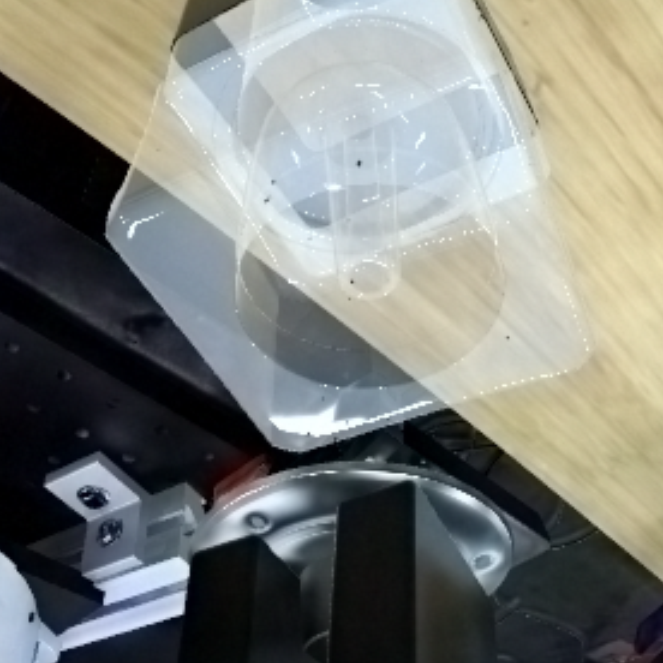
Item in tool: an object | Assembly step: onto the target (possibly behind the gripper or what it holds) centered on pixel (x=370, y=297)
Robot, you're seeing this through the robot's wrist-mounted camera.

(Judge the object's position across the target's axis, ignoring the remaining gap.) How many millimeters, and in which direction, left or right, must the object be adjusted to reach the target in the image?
3.4 mm, right
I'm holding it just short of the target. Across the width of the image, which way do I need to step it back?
To the right.
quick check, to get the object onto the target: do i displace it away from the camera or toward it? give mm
toward the camera, 6.2 mm
